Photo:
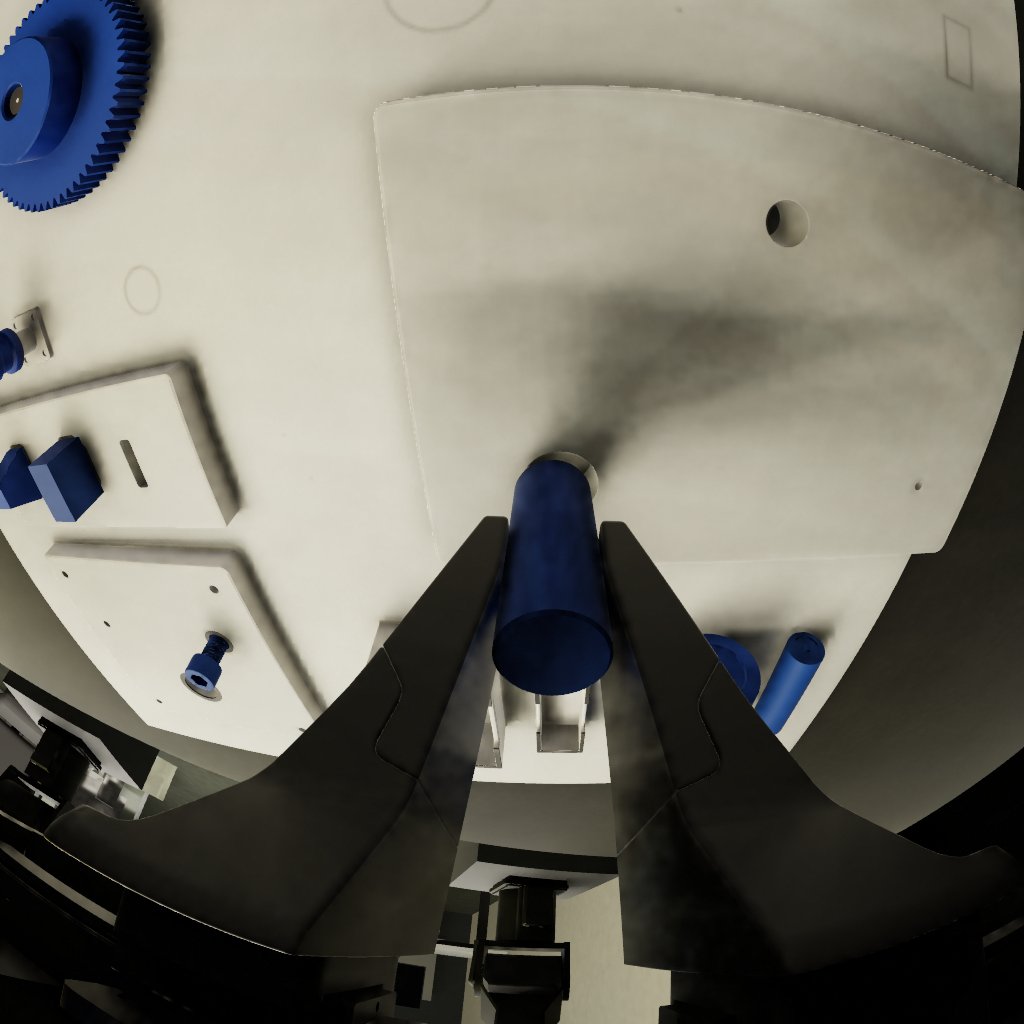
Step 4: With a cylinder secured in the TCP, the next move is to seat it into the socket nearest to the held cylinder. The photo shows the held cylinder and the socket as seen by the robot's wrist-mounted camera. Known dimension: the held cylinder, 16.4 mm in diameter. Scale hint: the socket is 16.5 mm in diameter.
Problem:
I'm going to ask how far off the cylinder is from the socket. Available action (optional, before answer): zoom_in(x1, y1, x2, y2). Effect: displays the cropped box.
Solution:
zoom_in(320, 380, 730, 790)
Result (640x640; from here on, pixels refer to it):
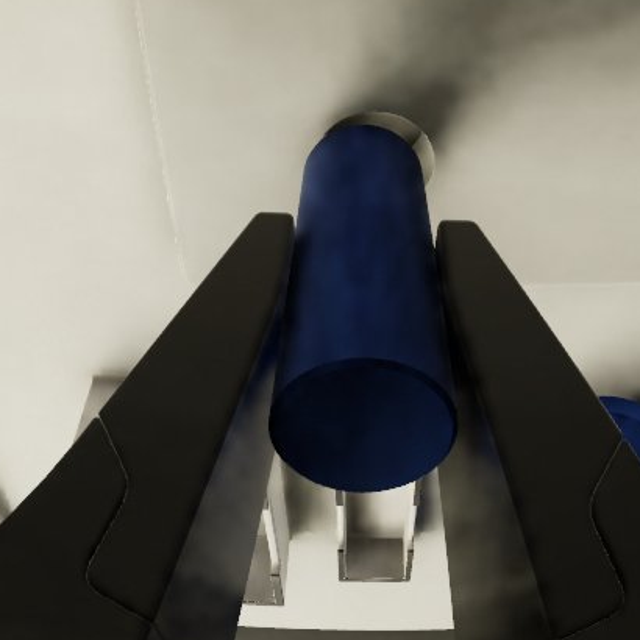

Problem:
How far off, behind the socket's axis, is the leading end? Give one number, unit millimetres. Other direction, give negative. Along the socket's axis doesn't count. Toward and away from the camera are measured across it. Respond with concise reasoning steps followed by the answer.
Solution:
Leading end at (362, 178), socket at (374, 164)
Gap along the axis ≈ 4.2 mm
Pushed straight in, it lands at (362, 161)
Its miss has a component of 2.3 px toward the viewer
Scale that way ≈ 5.89 px/mm
Offset = 2.3 / 5.89 = 0.4 mm
Answer: -0.4

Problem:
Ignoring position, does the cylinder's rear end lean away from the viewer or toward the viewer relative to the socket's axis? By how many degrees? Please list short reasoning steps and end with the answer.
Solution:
If it were straight, the cylinder would be seen about 35° from end-on
It's seen about 27° from end-on
Its rear end leans 35 - 27 = 8° toward the viewer, so its leading end points away from the viewer
Answer: Toward, 8°
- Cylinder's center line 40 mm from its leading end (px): (363, 367)
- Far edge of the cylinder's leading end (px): (363, 230)
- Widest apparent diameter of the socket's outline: 118 px
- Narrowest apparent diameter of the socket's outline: 98 px
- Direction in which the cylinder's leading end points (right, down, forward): [0.07, -0.48, 0.88]
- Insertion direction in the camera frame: [0.06, -0.60, 0.80]
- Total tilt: 8°
